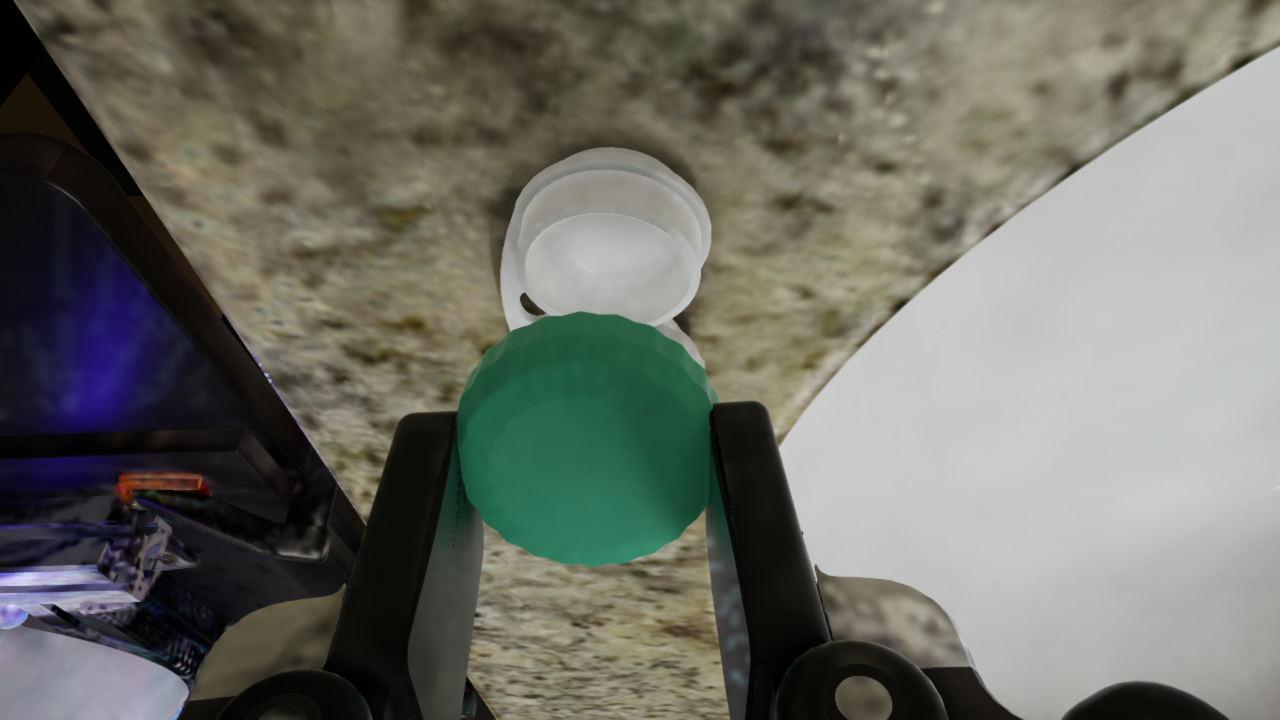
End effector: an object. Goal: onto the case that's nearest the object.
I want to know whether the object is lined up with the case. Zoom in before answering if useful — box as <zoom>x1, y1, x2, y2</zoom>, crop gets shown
<zoom>220, 0, 830, 610</zoom>
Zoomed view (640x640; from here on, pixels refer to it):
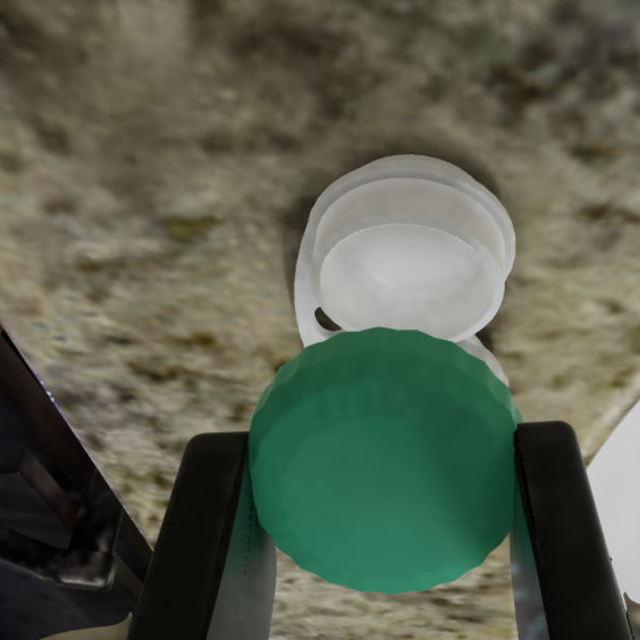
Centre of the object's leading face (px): (389, 447)
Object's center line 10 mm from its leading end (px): (382, 500)
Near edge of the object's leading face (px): (402, 325)
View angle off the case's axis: 47°
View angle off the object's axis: 35°
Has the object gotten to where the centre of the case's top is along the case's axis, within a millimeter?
No
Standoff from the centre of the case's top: 29.1 mm
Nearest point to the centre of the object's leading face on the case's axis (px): (389, 466)
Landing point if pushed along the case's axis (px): (407, 267)
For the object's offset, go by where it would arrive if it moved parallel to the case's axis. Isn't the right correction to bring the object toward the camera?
No
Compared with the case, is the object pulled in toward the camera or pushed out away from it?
Pulled in
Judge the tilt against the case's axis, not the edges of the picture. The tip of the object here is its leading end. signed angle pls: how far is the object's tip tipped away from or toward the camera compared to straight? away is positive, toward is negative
+22°
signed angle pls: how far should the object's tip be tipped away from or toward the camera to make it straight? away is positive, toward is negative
-22°
